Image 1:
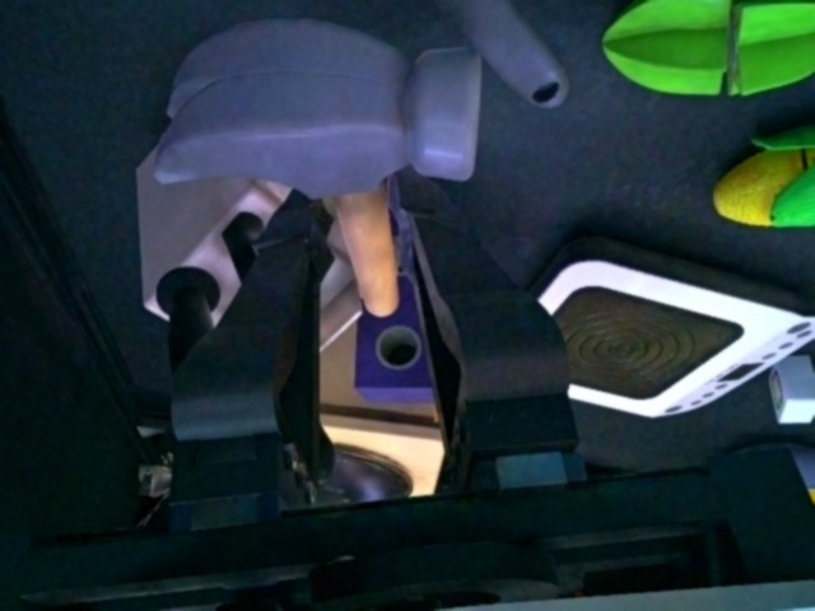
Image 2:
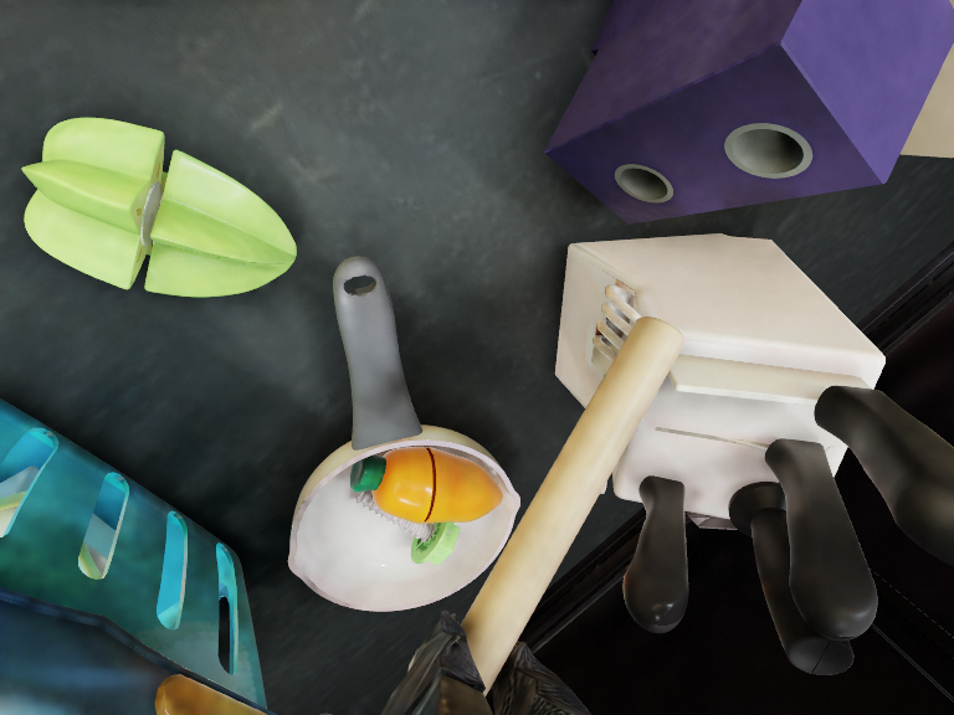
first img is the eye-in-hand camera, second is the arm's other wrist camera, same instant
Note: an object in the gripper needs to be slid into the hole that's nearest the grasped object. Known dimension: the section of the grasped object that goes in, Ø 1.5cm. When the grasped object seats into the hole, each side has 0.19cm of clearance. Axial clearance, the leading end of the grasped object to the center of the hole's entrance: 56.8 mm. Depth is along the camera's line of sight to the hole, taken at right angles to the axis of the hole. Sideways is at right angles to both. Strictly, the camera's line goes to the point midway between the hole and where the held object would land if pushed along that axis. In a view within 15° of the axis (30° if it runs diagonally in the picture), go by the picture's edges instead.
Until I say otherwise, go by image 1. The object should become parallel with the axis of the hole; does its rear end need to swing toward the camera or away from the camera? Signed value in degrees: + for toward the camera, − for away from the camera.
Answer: -2
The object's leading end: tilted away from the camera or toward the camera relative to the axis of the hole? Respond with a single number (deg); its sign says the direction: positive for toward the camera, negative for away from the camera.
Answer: -2
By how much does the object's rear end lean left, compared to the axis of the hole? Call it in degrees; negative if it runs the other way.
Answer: -3
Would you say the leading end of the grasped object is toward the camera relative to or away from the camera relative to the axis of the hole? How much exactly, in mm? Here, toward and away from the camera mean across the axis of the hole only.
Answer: 7 mm away
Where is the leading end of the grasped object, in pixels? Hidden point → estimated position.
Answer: (381, 300)
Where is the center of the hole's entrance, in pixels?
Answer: (398, 347)
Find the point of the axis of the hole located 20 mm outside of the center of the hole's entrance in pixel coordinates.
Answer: (394, 337)
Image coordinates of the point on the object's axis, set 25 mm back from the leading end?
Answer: (377, 281)
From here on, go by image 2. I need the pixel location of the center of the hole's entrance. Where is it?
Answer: (766, 152)
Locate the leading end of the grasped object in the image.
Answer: (662, 327)
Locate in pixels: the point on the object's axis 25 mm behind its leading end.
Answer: (620, 402)
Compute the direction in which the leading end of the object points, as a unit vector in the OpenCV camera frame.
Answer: [0.51, -0.85, 0.10]
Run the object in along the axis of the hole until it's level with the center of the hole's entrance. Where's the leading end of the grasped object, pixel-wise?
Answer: (746, 160)
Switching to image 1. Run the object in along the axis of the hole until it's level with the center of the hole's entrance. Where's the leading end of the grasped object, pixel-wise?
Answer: (396, 333)
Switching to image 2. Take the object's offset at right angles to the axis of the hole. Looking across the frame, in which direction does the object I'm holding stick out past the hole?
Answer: To the left.
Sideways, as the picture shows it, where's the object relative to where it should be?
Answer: Too far left
